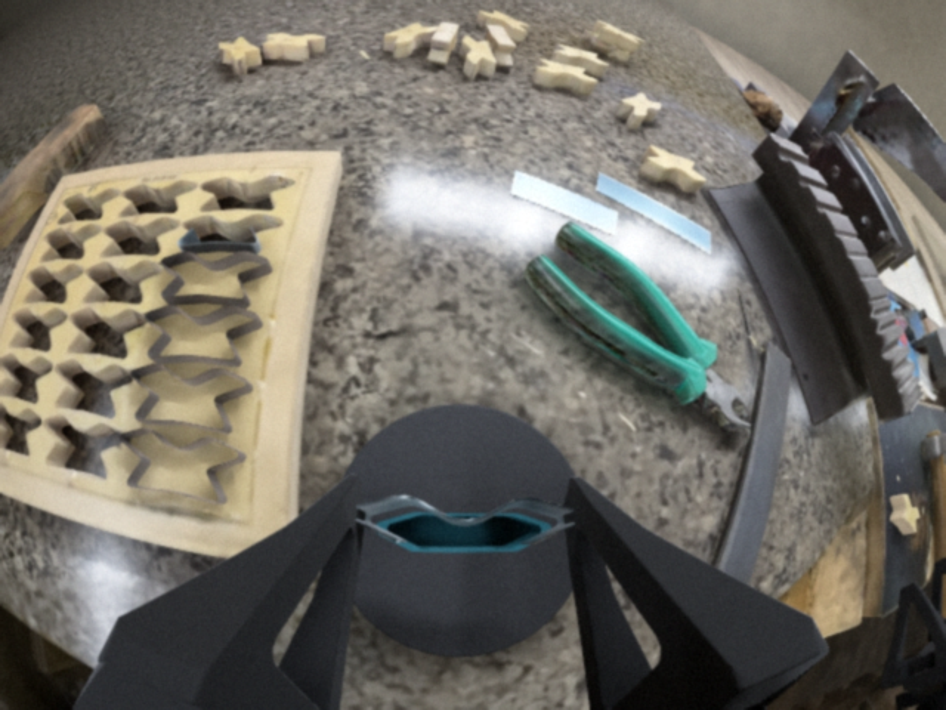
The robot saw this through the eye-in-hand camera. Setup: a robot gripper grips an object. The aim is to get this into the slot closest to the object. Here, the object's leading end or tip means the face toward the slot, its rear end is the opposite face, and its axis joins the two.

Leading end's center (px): (464, 525)
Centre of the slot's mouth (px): (466, 533)
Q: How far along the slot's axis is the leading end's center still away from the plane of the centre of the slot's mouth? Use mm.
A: Can't tell exactly when looking along the axis: probably 27 to 45 mm. A look from the side would settle it.
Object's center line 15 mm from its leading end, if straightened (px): (473, 527)
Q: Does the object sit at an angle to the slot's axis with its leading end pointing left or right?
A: Right
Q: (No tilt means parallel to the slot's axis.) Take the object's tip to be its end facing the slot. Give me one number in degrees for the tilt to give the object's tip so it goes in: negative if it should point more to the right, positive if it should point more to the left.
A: +9°
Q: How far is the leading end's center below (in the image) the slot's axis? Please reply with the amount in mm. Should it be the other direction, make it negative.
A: -4.5
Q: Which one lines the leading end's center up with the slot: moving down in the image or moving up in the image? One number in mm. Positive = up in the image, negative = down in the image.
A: -4.5
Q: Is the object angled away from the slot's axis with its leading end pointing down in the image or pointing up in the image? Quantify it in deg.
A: 5 degrees down
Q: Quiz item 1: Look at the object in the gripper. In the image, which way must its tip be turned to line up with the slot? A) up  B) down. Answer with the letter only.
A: A
